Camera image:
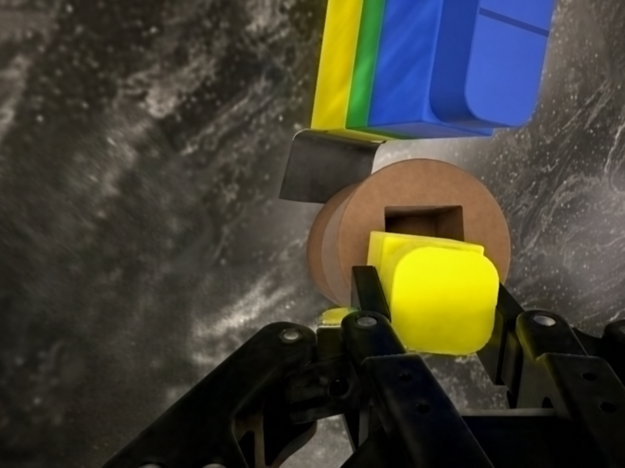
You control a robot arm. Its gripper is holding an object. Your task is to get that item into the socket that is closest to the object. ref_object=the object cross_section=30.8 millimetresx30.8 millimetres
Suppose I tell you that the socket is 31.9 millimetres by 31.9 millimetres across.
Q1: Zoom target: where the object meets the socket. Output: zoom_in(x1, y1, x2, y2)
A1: zoom_in(290, 160, 530, 400)
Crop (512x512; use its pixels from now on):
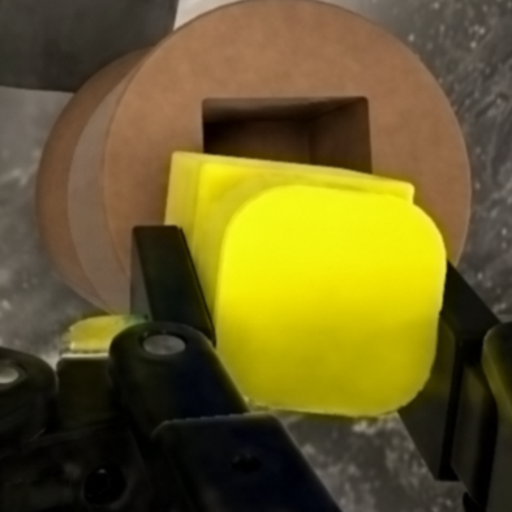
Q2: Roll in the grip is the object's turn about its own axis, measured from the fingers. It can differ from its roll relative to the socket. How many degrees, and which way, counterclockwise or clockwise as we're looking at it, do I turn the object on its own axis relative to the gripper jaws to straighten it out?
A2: 6 degrees counterclockwise
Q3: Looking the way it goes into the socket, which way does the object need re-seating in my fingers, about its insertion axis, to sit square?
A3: Counterclockwise
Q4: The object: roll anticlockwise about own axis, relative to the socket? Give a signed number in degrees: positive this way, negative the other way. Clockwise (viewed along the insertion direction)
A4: -7
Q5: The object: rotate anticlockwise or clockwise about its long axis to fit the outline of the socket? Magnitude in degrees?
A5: Anticlockwise, 7 degrees
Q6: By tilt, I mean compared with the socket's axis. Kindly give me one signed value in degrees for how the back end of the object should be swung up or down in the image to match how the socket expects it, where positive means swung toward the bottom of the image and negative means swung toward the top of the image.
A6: -8°
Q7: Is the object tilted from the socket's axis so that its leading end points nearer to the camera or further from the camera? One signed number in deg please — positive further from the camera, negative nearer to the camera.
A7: 7
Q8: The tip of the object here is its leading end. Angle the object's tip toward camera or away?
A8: toward
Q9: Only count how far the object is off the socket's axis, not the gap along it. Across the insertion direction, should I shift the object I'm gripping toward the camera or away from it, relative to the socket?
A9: I should shift it away from the camera.
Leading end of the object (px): (249, 245)
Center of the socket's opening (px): (289, 182)
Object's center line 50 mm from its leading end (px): (318, 294)
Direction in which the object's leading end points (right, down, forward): [0.00, -0.05, 1.00]
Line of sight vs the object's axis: 13 degrees
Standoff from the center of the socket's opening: 5.1 mm
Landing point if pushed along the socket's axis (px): (241, 246)
